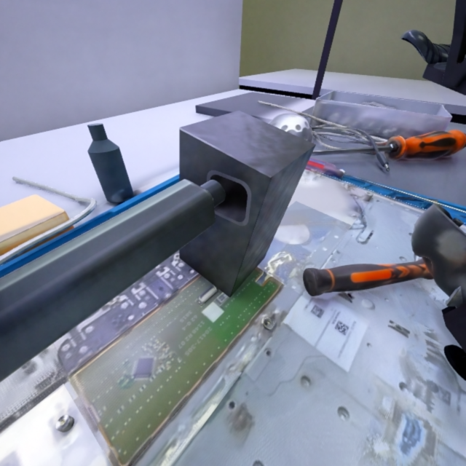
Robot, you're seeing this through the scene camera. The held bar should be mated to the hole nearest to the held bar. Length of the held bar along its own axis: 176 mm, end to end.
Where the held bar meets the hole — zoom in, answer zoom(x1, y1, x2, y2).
zoom(90, 100, 310, 320)
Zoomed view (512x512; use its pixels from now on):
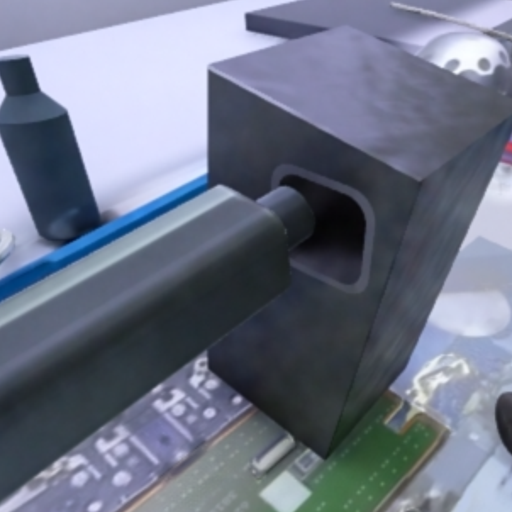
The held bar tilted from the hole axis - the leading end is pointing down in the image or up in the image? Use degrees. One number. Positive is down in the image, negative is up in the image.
0
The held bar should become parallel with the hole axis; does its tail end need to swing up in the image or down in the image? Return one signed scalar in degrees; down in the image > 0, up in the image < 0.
0
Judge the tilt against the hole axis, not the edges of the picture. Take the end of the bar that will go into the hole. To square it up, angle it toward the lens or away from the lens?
Away from the lens
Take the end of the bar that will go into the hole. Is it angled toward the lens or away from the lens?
Toward the lens
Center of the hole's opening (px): (319, 231)
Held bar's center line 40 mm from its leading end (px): (82, 347)
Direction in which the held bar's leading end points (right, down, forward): [0.66, -0.54, 0.52]
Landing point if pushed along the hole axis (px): (305, 205)
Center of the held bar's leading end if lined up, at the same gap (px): (309, 237)
